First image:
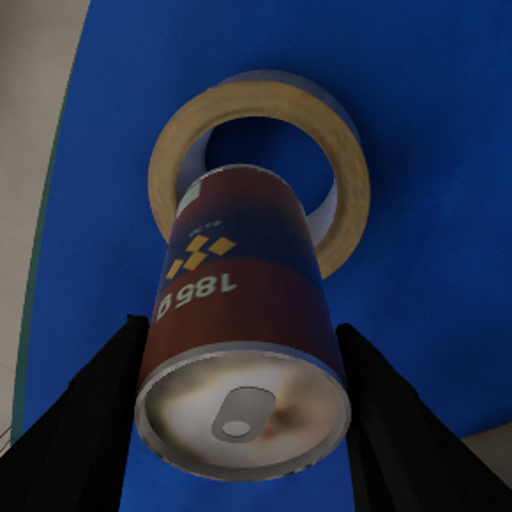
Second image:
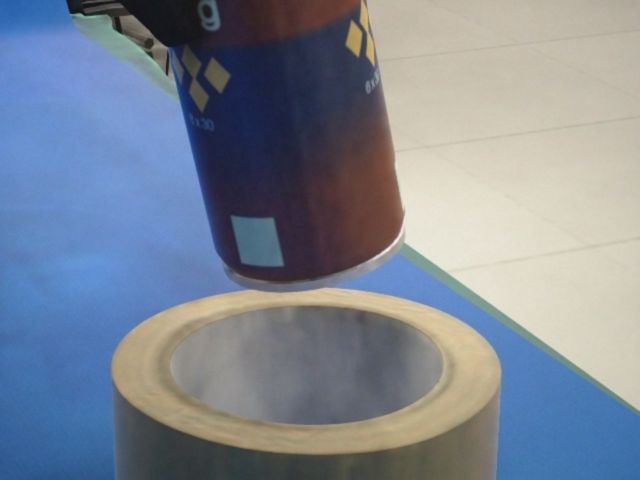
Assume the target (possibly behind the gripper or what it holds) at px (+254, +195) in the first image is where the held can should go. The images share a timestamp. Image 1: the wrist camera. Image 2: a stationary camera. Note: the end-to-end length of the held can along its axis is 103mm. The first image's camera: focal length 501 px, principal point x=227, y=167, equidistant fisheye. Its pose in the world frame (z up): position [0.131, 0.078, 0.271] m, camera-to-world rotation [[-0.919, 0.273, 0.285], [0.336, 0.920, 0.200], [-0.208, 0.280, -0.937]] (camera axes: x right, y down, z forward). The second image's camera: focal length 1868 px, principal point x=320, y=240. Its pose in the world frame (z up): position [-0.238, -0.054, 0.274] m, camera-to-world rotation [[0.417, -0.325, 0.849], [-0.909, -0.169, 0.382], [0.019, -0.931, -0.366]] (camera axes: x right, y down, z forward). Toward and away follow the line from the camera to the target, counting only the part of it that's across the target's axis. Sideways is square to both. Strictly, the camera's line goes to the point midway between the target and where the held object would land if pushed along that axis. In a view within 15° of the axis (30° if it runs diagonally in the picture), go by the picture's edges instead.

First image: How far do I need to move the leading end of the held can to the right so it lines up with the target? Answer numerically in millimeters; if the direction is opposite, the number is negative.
1
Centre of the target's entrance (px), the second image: x=309, y=361
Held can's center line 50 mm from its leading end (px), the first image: x=241, y=295
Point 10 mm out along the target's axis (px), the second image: x=309, y=328

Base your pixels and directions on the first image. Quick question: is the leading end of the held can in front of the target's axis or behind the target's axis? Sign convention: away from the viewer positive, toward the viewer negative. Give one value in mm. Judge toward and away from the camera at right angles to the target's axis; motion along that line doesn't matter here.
-1

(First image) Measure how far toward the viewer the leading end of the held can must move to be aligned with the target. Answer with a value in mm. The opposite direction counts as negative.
-1

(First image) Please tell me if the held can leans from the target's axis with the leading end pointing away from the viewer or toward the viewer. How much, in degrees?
Toward, 1°
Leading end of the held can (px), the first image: x=240, y=221
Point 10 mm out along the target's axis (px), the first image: x=250, y=202
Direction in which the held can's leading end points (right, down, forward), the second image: [0.19, 0.89, 0.42]

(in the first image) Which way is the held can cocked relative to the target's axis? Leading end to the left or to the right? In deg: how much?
Left, 12°
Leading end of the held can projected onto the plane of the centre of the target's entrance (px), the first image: x=253, y=193
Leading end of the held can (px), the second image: x=314, y=247
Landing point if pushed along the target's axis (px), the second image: x=311, y=361
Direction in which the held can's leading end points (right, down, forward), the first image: [0.01, -0.38, 0.93]
